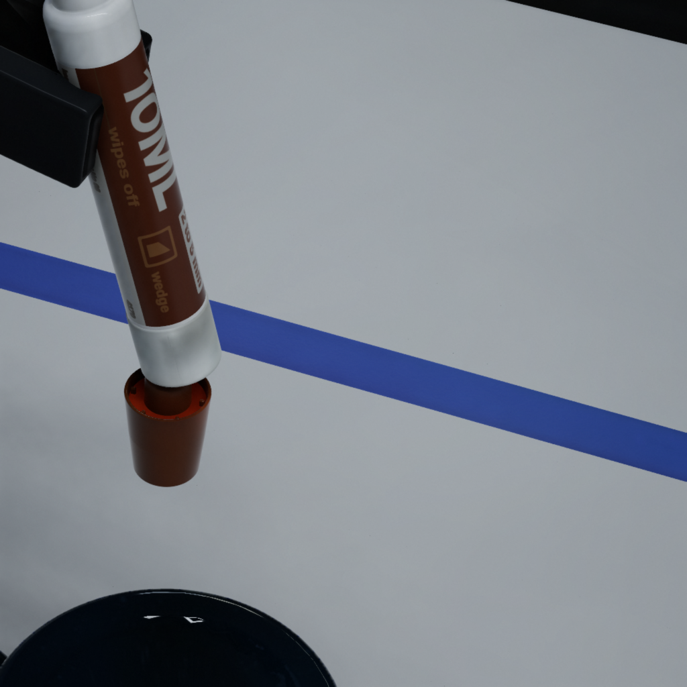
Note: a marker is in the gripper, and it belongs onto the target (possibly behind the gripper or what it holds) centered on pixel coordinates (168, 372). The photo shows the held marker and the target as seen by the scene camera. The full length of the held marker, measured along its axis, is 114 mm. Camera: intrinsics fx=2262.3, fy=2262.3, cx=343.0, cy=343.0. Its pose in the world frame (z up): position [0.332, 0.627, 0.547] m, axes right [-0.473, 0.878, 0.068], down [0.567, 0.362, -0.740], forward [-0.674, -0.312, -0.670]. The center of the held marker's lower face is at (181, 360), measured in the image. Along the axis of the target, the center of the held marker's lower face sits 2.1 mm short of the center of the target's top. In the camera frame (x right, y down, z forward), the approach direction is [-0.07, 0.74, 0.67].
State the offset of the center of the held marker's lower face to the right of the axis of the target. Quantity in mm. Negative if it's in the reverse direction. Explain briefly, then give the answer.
Lower end at (181, 360), target at (168, 372)
Gap along the axis ≈ 2.1 mm
Pushed straight on, it lands at (181, 367)
Its miss has a component of 12.9 px right
Scale that way ≈ 4.64 px/mm
Offset = 12.9 / 4.64 = 2.8 mm
Final answer: 2.8
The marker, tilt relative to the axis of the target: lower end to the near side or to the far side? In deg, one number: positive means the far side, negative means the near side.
-3
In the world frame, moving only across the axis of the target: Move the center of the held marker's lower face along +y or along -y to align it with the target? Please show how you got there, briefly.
Move right ≈ -2.8 mm, along [-0.51, 0.86, 0.00]
Move to the far side ≈ -1.7 mm, along [-0.86, -0.51, 0.00]
y: -2.8 × 0.86 + -1.7 × -0.51 = -1.5 mm
Final answer: -y
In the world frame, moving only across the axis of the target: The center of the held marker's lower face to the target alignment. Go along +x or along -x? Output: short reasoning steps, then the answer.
Move right ≈ -2.8 mm, along [-0.51, 0.86, 0.00]
Move to the far side ≈ -1.7 mm, along [-0.86, -0.51, 0.00]
x: -2.8 × -0.51 + -1.7 × -0.86 = 2.9 mm
Final answer: +x
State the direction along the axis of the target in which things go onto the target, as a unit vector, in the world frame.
[0.00, 0.00, -1.00]
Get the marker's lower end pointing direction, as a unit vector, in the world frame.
[-0.07, 0.21, -0.97]
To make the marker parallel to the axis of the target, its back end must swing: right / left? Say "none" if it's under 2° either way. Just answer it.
Right
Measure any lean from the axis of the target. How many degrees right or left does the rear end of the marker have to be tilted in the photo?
13° right.
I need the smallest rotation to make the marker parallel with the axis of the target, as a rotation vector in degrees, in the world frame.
[-12, -4, 0]
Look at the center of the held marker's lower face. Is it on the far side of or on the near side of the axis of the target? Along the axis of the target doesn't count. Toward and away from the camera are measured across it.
Far side
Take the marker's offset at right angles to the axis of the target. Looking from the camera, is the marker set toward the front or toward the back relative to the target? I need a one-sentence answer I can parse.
It is set toward the back.
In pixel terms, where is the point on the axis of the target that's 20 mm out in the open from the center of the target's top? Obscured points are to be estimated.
(169, 303)
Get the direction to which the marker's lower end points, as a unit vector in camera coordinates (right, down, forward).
[0.16, 0.76, 0.63]
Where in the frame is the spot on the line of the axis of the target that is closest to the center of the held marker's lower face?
(168, 365)
